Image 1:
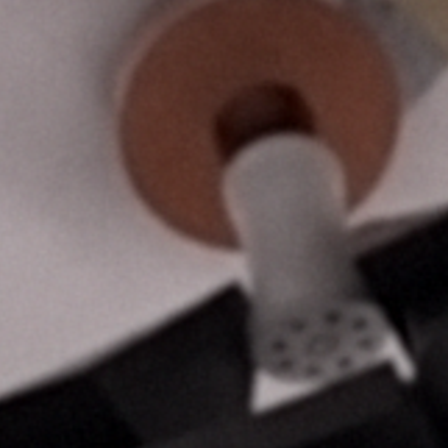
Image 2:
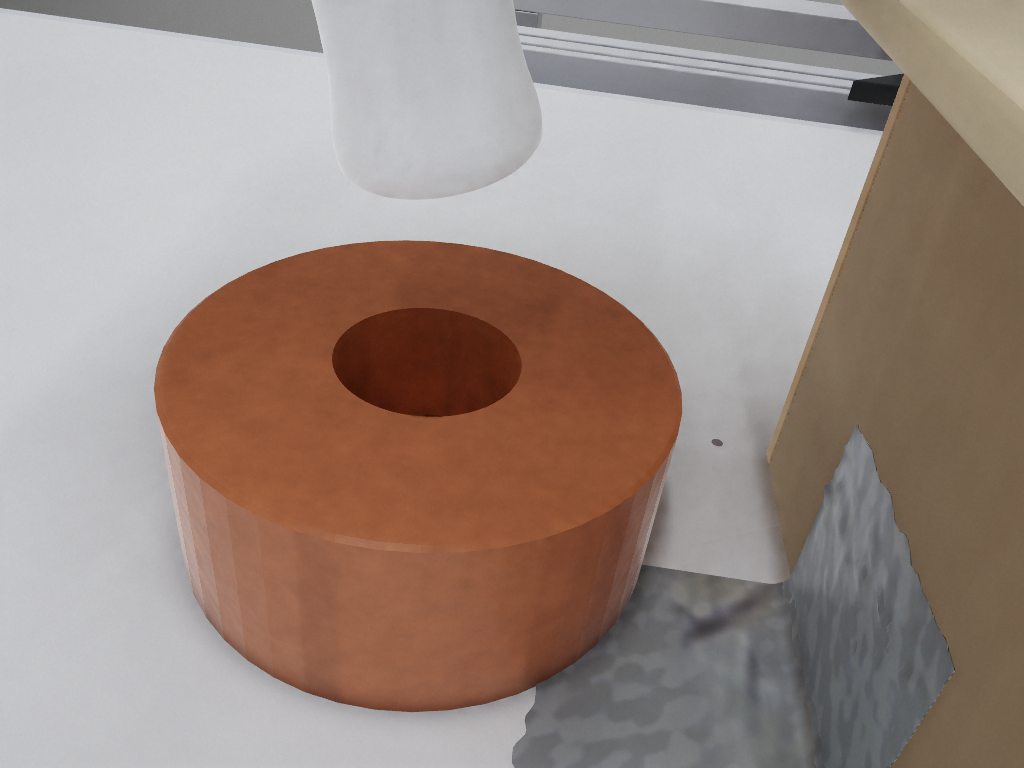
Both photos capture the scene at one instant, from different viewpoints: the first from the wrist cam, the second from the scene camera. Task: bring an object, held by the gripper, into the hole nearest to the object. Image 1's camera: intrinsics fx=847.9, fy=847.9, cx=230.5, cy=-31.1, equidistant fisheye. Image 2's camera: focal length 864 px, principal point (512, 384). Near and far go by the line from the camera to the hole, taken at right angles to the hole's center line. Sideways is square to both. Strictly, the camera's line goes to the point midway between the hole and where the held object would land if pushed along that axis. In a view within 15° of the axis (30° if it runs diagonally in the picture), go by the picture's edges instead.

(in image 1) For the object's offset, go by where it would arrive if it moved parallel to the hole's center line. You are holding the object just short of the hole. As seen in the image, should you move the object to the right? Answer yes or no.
Yes

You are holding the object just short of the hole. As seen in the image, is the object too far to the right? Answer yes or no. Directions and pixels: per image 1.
No

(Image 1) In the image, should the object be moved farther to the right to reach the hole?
Yes

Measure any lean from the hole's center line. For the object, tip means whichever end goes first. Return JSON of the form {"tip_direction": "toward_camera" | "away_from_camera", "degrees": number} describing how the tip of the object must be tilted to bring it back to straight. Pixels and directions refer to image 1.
{"tip_direction": "away_from_camera", "degrees": 12}

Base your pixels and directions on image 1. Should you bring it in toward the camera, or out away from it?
Out away from it

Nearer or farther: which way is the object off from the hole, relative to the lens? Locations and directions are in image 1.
Nearer

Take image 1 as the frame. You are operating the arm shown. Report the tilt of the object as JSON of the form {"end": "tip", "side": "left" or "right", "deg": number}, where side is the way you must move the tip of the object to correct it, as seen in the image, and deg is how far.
{"end": "tip", "side": "left", "deg": 7}
